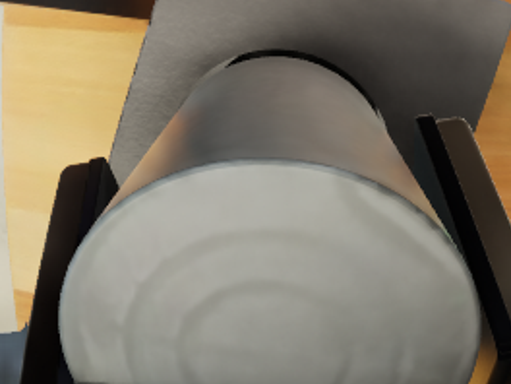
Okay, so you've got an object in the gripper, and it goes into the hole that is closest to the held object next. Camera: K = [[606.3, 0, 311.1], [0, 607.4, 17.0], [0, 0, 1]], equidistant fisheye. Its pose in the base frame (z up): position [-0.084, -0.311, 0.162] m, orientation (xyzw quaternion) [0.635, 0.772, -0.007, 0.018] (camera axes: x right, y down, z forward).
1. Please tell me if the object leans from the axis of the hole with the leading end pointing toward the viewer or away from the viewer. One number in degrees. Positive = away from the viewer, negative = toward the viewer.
-2
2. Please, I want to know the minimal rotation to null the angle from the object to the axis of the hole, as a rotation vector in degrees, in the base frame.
[5, -3, 0]
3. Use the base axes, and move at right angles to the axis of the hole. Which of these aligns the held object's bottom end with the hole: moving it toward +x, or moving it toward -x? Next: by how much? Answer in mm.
+x, 0.2 mm
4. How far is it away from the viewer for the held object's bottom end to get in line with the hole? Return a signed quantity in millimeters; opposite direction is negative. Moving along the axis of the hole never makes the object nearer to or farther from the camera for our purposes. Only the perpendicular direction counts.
0.2
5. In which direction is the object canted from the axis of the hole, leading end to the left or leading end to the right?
left
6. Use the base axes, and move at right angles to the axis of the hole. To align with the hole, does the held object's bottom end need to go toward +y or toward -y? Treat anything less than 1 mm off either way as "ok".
ok
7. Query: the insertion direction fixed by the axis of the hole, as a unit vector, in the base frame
[0.00, 0.00, -1.00]
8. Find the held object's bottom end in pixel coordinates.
(276, 166)
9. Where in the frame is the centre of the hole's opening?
(277, 162)
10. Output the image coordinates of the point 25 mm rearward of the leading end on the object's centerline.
(274, 218)
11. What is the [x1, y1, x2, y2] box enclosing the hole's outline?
[166, 49, 391, 266]
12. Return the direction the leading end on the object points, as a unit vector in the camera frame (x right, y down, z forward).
[-0.04, -0.08, 1.00]
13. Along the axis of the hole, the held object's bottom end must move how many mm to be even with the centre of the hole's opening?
3.5 mm
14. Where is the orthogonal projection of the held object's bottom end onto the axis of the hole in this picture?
(275, 167)
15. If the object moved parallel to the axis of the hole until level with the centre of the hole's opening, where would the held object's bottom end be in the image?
(278, 162)
